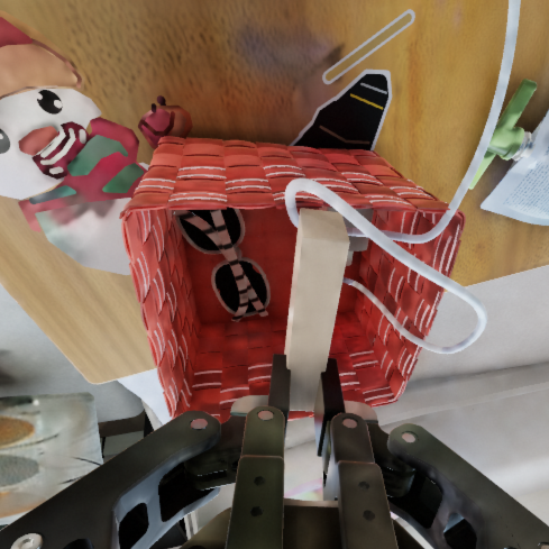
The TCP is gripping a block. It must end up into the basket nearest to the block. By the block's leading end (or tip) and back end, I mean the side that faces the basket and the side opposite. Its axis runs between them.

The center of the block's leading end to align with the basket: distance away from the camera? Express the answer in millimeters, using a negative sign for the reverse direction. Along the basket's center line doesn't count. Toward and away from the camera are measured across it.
29
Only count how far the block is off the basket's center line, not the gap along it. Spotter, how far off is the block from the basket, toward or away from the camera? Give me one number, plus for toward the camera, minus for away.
+29 mm
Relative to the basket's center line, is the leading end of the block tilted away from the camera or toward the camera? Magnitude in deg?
away, 8°
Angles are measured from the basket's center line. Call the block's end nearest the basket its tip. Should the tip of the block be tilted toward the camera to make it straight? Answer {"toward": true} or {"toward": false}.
{"toward": true}
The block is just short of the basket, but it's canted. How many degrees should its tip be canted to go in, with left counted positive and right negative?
+7°
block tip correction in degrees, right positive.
-7
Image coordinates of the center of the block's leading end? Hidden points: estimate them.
(308, 302)
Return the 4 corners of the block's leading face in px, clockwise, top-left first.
(299, 207), (341, 212), (314, 373), (282, 371)
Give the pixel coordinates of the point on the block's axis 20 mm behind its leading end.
(310, 330)
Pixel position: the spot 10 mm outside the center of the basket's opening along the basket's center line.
(303, 342)
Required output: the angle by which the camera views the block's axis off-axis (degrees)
31°
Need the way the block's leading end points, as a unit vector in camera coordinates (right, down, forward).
[-0.10, -0.63, 0.77]
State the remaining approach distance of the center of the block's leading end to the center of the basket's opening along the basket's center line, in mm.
19 mm
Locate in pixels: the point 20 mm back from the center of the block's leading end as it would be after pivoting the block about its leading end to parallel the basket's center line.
(318, 334)
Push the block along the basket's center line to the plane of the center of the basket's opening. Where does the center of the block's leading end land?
(300, 275)
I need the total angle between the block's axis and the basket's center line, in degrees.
10°
